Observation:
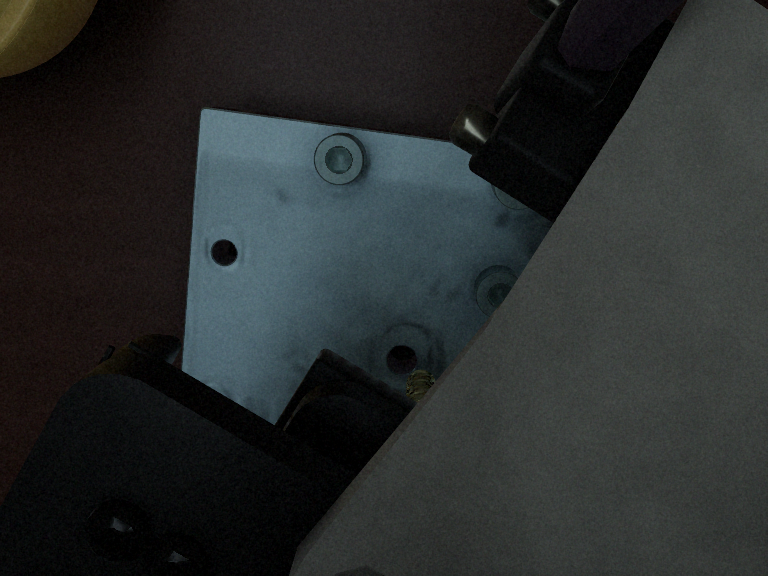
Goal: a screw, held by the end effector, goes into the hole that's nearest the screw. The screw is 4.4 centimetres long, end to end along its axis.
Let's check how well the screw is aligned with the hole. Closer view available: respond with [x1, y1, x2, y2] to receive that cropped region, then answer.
[380, 320, 500, 440]
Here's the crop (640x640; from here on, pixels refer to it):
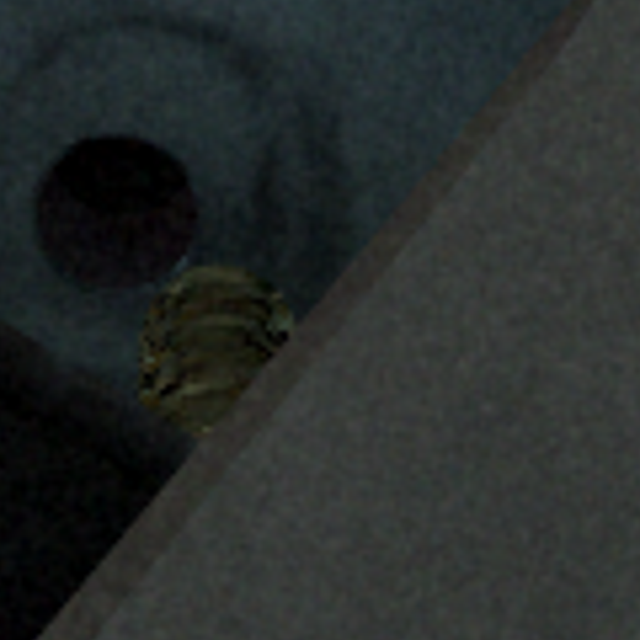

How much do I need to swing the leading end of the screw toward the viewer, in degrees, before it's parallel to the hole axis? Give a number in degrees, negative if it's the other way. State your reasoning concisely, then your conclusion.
If it were straight, the screw would be seen about 20° from end-on
It's seen about 20° from end-on
Its back end leans 20 - 20 = 0°
Final answer: 0

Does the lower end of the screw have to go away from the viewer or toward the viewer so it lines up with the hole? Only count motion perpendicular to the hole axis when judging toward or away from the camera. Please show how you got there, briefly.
Leading end at (225, 326), hole at (117, 215)
Gap along the axis ≈ 4.0 mm
Pushed straight in, it lands at (225, 298)
Its miss has a component of 77.5 px away from the viewer
Scale that way ≈ 18.72 px/mm
Offset = 77.5 / 18.72 = 4.1 mm
Final answer: Toward

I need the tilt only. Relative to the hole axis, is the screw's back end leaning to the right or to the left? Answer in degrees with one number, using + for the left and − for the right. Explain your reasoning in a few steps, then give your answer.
Leading end at (225, 326)
10 mm back along its center line: (223, 397)
If it were straight, that would be at (224, 399)
The difference has a component of 1.5 px to the left
At about 21.06 px/mm, that's 1.5 / 21.06 = 0.1 mm
Its back end leans asin(0.1 / 10) = 1° that way, so its leading end points to the right
Final answer: 1
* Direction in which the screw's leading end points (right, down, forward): [0.06, -0.23, 0.97]
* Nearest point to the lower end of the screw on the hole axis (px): (115, 241)
